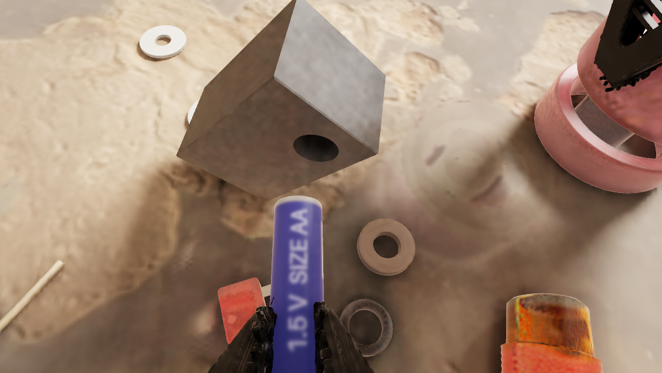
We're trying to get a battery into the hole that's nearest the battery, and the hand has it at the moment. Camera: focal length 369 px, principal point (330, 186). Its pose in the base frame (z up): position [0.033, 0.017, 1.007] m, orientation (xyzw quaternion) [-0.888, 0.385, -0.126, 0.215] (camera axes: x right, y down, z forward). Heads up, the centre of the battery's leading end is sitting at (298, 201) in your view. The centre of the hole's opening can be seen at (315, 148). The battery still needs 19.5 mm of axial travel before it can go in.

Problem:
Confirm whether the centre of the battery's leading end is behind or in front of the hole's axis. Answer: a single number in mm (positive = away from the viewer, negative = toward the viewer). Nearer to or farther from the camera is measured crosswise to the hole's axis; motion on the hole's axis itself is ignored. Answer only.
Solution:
2.1

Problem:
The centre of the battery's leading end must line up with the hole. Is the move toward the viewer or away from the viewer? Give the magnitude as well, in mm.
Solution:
toward, 2.1 mm

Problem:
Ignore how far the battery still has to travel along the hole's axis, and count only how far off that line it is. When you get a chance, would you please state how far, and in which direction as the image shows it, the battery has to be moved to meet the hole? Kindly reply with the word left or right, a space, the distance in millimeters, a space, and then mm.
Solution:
right 2.2 mm

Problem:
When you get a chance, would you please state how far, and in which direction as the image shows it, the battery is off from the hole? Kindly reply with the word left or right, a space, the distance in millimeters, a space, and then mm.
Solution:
left 2.2 mm

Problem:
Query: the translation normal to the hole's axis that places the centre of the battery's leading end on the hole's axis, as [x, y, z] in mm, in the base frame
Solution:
[1.3, -2.0, 1.8]

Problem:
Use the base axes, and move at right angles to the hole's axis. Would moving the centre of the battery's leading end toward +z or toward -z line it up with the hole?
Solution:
+z

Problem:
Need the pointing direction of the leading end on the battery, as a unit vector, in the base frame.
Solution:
[0.72, 0.69, 0.02]
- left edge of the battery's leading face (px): (276, 200)
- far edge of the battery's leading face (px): (296, 209)
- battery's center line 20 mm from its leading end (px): (297, 262)
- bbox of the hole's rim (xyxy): [293, 134, 338, 161]
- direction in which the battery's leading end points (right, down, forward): [-0.03, -0.88, 0.47]
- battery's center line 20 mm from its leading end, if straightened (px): (285, 261)
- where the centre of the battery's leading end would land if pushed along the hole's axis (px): (308, 150)
